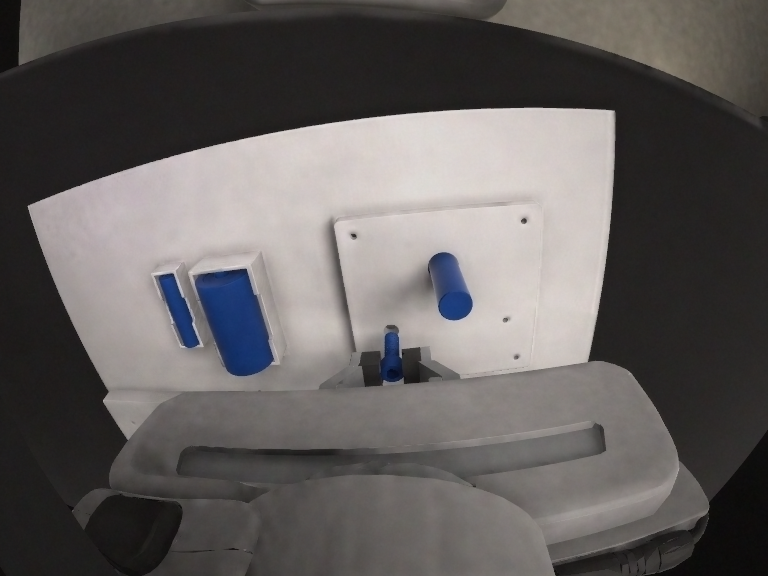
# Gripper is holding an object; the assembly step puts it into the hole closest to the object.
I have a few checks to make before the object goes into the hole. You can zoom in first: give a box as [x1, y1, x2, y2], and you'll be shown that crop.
[330, 290, 430, 390]
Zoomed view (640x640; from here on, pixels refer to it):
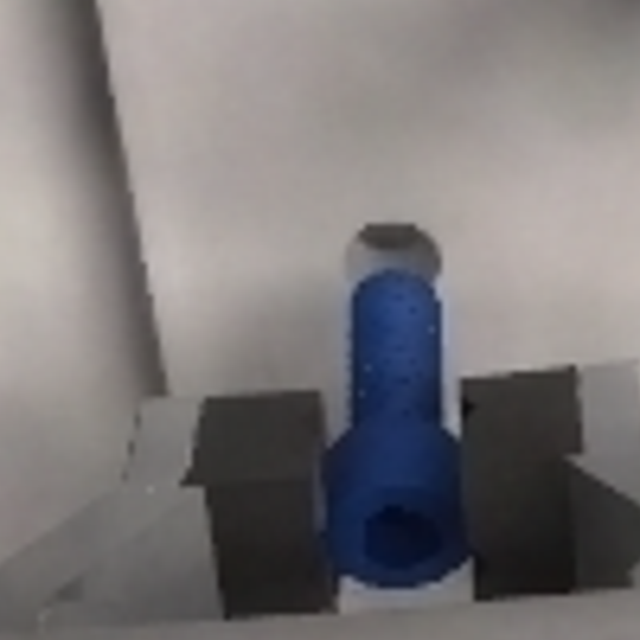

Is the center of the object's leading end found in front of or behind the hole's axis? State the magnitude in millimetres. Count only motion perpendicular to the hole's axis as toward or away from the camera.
in front, 3.5 mm

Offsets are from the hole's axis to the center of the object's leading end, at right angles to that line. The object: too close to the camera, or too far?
Too close

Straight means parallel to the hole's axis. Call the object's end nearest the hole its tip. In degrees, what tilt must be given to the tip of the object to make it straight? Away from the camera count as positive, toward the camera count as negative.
+7.1°

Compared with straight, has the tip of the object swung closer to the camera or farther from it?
closer

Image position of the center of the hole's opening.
(391, 264)

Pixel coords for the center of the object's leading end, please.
(394, 303)

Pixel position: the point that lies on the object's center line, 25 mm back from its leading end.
(398, 513)

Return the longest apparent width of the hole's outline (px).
97 px

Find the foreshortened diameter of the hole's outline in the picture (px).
80 px

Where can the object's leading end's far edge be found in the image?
(395, 337)

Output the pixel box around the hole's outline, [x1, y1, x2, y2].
[343, 223, 440, 303]

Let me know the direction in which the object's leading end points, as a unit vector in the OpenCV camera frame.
[0.00, -0.57, 0.82]

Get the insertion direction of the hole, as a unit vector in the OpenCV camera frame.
[0.01, -0.46, 0.89]

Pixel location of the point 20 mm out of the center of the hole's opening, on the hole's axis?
(393, 395)

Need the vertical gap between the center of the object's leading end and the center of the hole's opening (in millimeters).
11.4 mm

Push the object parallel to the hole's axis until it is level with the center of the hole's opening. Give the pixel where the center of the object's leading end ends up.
(393, 231)

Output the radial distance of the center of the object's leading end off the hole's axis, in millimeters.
3.5 mm
